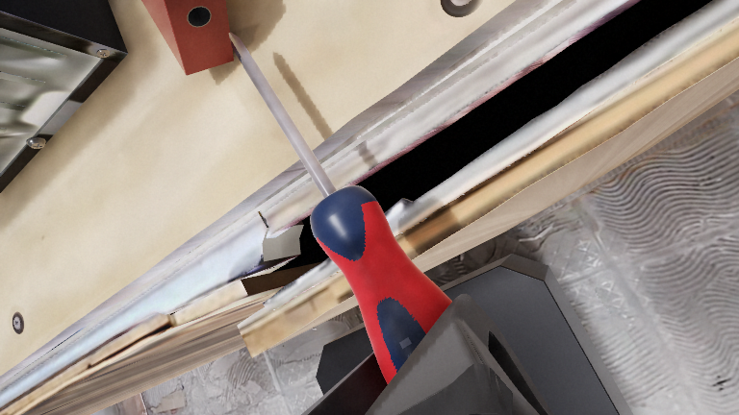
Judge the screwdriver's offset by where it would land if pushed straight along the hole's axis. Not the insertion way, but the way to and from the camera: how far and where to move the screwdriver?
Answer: 3.7 mm closer to the camera
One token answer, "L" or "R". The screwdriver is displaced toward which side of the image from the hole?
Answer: R
